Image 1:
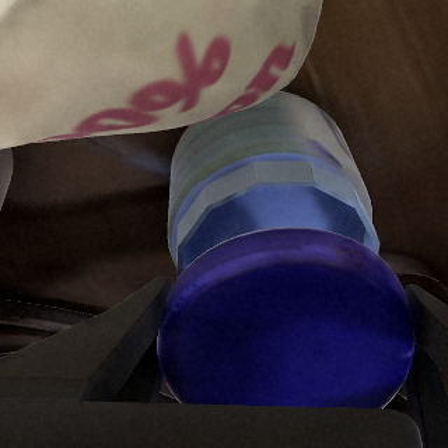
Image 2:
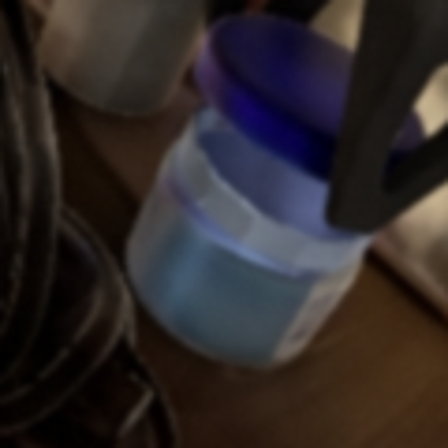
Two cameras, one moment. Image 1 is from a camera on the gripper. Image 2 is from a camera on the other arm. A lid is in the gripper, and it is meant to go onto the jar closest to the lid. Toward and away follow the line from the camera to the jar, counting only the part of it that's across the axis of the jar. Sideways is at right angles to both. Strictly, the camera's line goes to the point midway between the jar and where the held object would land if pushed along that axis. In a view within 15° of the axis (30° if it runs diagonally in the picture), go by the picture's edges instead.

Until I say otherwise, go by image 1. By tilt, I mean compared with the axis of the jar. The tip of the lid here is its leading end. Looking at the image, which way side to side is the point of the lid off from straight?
Right

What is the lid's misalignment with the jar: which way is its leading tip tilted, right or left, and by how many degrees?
Right, 6.4 degrees

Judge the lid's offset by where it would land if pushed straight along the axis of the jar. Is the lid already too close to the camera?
No

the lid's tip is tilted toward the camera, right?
no
